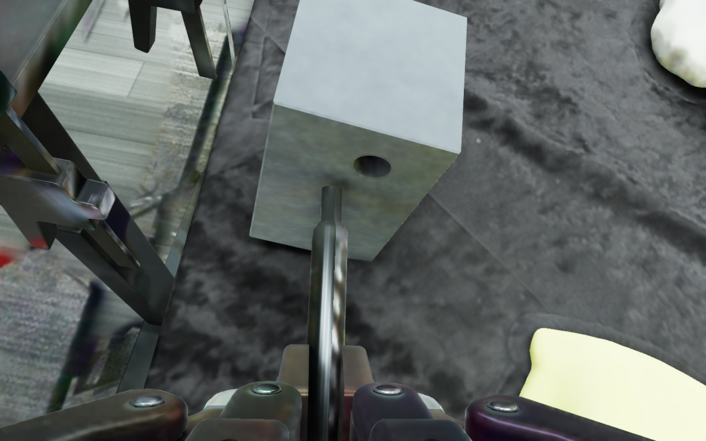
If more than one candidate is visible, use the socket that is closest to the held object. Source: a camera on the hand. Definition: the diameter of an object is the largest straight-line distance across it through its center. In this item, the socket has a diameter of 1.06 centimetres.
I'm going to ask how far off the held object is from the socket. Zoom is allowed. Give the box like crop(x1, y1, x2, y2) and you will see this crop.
crop(250, 120, 410, 280)
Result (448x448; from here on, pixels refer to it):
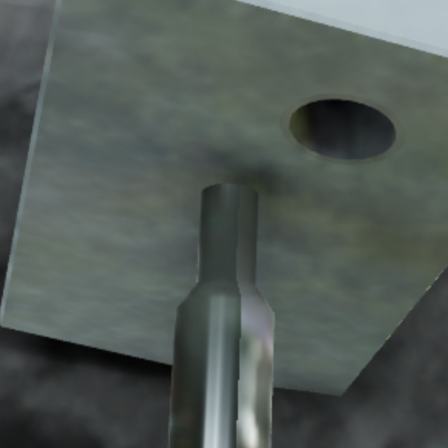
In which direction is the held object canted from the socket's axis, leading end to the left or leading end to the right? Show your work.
Leading end at [229, 194]
20 mm back along its center line: [222, 381]
If it were straight, that would be at [198, 370]
The difference has a component of 24.2 px to the right
At about 10.18 px/mm, that's 24.2 / 10.18 = 2.4 mm
Its tail end leans asin(2.4 / 20) = 7° that way, so its leading end points to the left
Answer: left
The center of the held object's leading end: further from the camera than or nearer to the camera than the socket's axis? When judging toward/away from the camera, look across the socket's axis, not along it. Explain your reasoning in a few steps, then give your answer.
Leading end at [229, 194], socket at [342, 130]
Gap along the axis ≈ 3.3 mm
Pushed straight in, it lands at [234, 168]
Its miss has a component of 54.2 px further from the camera
Scale that way ≈ 5.25 px/mm
Offset = 54.2 / 5.25 = 10.3 mm
Answer: further
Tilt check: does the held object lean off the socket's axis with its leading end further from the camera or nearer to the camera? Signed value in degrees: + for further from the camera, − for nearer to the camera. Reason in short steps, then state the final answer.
If it were straight, the held object would be seen about 60° from end-on
It's seen about 67° from end-on
Its tail end leans 67 - 60 = 7° further from the camera, so its leading end points nearer to the camera
Answer: -7
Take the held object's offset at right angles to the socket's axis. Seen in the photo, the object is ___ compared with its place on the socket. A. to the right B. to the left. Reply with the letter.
B
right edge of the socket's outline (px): [395, 139]
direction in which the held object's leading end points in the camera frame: [0.02, -0.94, 0.33]
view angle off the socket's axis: 57°
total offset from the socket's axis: 14.5 mm
